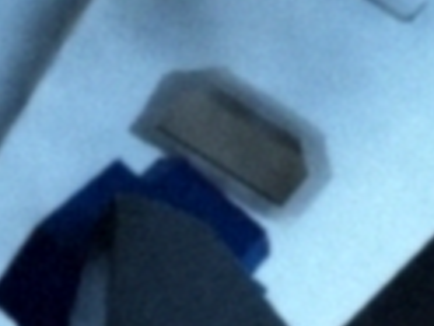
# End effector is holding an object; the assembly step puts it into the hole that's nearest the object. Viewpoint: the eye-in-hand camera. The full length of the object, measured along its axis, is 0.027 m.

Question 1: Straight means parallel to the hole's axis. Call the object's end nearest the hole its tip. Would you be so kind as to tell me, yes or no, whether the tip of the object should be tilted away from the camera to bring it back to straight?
No
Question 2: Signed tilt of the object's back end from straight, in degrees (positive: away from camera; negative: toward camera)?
-4.2°
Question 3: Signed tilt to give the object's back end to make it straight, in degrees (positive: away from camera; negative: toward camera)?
+4.2°
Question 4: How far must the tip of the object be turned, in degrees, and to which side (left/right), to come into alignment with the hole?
13.8 degrees, left
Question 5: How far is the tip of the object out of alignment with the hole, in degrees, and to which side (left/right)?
13.8 degrees, right
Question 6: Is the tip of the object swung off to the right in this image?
Yes.
